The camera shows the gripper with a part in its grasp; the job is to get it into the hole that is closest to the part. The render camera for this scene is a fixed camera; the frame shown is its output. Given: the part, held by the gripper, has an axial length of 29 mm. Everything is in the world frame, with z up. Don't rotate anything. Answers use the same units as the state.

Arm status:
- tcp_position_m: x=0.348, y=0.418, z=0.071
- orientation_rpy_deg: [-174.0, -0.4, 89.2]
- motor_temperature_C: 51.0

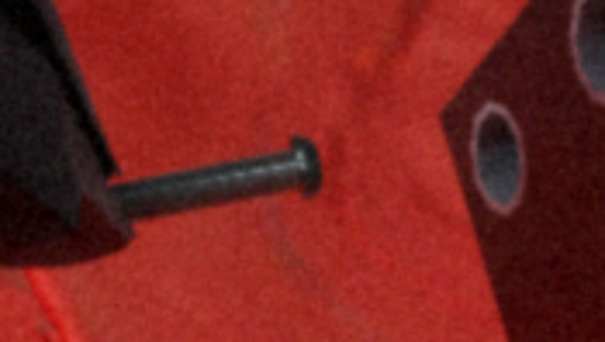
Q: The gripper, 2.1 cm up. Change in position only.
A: x=0.000, y=0.000, z=0.021
